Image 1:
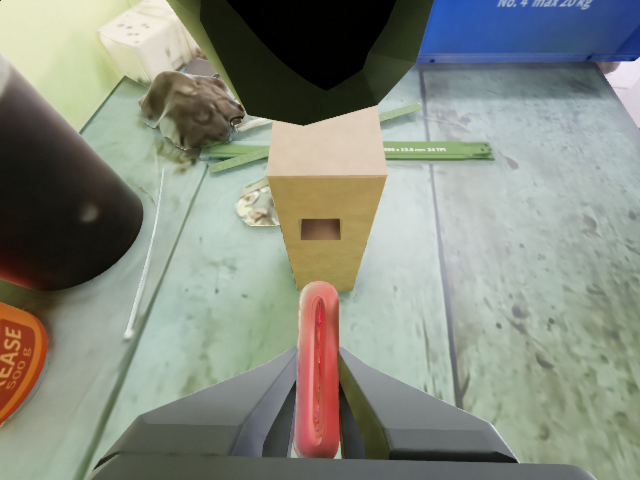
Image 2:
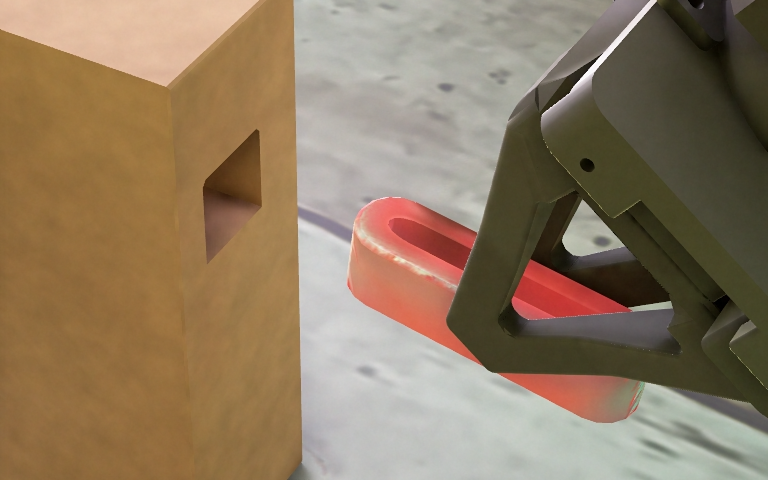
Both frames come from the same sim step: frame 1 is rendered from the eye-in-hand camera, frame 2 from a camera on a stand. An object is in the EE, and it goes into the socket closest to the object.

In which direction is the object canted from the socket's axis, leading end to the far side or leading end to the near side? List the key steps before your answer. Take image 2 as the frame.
Leading end at [357, 234]
20 mm back along its center line: [442, 278]
If it were straight, that would be at [444, 266]
The difference has a component of 2.8 px to the far side
At about 1.68 px/mm, that's 2.8 / 1.68 = 1.7 mm
Its rear end leans asin(1.7 / 20) = 5° that way, so its leading end points to the near side
Answer: Near side

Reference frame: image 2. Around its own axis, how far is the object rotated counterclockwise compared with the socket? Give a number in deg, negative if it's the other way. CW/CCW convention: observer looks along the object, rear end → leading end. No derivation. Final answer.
3

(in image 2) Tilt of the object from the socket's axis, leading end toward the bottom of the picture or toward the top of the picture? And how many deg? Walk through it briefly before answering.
Leading end at [357, 234]
20 mm back along its center line: [442, 278]
If it were straight, that would be at [444, 266]
The difference has a component of 11.9 px toward the bottom of the picture
At about 5.01 px/mm, that's 11.9 / 5.01 = 2.4 mm
Its rear end leans asin(2.4 / 20) = 7° that way, so its leading end points toward the top of the picture
Answer: Up, 7°

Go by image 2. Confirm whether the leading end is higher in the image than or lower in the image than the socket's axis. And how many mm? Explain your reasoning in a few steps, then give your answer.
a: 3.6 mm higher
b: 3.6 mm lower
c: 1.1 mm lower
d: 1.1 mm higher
Leading end at [357, 234], socket at [233, 195]
Gap along the axis ≈ 29.7 mm
Pushed straight in, it lands at [232, 189]
Its miss has a component of 5.2 px toward the top of the picture
Scale that way ≈ 4.81 px/mm
Offset = 5.2 / 4.81 = 1.1 mm
Answer: d

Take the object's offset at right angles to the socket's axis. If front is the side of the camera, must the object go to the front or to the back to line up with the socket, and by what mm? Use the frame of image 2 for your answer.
To the back, 1.2 mm.

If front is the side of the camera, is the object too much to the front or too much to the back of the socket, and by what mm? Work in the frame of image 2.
Too much to the front, 1.2 mm.
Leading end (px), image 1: [320, 284]
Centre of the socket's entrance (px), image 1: [320, 230]
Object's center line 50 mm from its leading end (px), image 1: [317, 410]
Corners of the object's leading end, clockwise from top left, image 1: [307, 280], [330, 280], [331, 287], [311, 287]
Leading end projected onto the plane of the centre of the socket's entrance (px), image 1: [320, 228]

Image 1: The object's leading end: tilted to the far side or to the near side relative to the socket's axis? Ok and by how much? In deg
Near side, 8°

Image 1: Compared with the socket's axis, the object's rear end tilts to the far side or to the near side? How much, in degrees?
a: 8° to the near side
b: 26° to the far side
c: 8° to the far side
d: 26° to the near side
c
